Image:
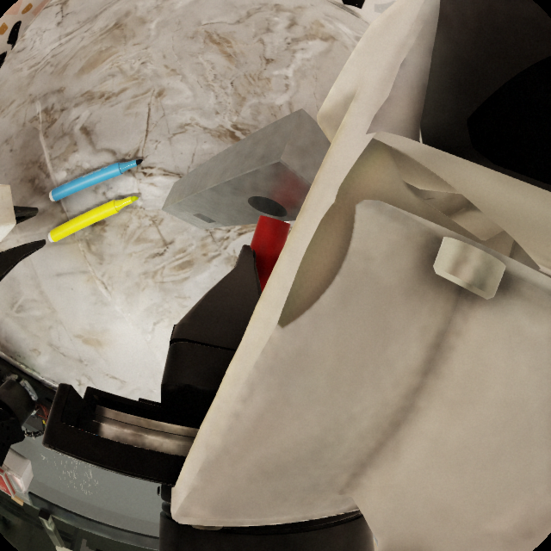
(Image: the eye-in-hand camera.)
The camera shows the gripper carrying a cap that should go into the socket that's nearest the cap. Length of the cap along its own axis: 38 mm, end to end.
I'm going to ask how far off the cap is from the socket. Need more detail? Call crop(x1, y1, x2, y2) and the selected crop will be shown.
crop(230, 180, 350, 300)
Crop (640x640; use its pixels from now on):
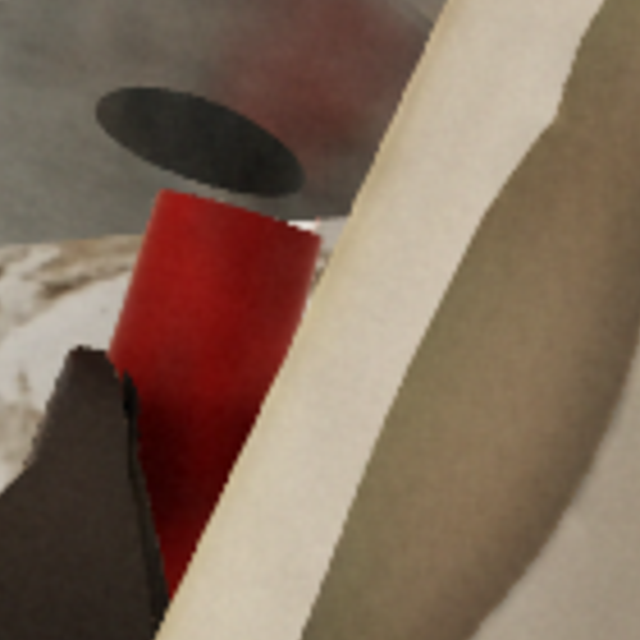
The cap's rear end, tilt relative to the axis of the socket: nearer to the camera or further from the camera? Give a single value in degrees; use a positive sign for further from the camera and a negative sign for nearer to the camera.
15
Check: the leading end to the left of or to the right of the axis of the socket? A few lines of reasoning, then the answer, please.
Leading end at x=241, y=213, socket at x=199, y=143
Gap along the axis ≈ 6.6 mm
Pushed straight in, it lands at x=264, y=149
Its miss has a component of 63.4 px to the right
Scale that way ≈ 10.82 px/mm
Offset = 63.4 / 10.82 = 5.9 mm
Answer: Right
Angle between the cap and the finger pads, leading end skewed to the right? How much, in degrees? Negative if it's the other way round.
0
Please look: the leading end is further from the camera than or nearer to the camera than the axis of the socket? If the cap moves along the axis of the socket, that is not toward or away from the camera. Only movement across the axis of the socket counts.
Nearer
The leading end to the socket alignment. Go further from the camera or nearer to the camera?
Further
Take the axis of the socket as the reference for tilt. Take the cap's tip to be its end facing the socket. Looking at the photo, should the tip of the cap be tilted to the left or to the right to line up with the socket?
To the right.
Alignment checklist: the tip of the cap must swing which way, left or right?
right
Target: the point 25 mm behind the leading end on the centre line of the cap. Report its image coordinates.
x=163, y=480
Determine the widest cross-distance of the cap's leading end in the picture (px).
173 px
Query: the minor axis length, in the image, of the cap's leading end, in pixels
11 px
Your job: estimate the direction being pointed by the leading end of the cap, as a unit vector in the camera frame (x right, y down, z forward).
[0.28, -0.95, -0.14]
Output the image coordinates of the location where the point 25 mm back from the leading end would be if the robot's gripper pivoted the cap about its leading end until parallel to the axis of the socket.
x=146, y=475
